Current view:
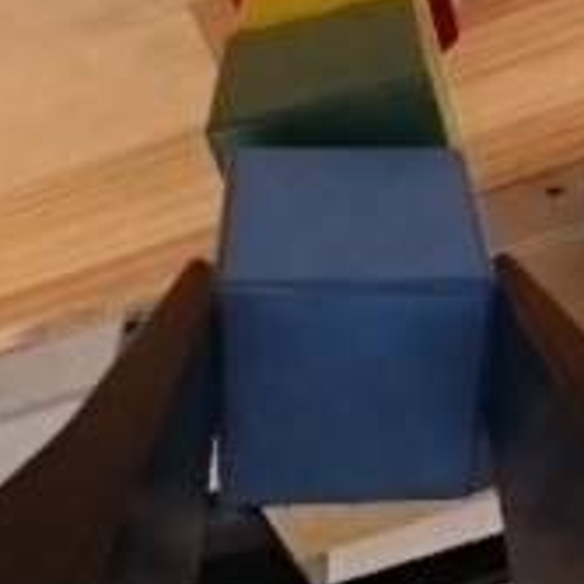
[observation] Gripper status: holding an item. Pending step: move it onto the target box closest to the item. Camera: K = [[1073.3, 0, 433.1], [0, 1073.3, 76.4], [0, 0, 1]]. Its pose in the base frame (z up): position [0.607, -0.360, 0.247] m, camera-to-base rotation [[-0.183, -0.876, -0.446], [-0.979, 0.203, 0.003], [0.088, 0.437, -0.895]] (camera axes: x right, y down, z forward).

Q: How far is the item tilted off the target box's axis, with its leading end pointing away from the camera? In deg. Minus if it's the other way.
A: -0.6
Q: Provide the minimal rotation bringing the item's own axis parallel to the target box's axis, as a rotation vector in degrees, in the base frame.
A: [-1, 1, 0]
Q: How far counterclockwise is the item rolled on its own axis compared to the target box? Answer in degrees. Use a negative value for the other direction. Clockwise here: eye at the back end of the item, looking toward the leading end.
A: -16.5
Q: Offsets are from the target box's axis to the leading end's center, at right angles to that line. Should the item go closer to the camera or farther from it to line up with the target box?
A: Closer
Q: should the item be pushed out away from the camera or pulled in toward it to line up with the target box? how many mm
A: pulled in toward the camera, 5.2 mm
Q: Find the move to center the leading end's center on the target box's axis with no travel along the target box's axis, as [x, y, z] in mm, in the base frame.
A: [5.0, -1.2, 0.0]
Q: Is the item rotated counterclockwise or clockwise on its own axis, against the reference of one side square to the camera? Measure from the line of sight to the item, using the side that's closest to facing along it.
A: Clockwise
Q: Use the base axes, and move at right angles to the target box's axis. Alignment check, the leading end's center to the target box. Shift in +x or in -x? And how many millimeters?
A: 5.0 mm +x
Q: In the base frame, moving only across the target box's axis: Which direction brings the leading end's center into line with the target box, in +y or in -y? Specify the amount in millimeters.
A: 1.2 mm -y
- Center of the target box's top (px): [345, 197]
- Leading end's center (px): [345, 248]
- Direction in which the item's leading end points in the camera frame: [-0.10, -0.45, 0.89]
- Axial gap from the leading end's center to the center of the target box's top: 3.8 mm
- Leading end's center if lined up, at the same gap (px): [345, 213]
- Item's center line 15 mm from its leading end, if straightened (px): [347, 324]
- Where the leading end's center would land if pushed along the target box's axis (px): [344, 231]
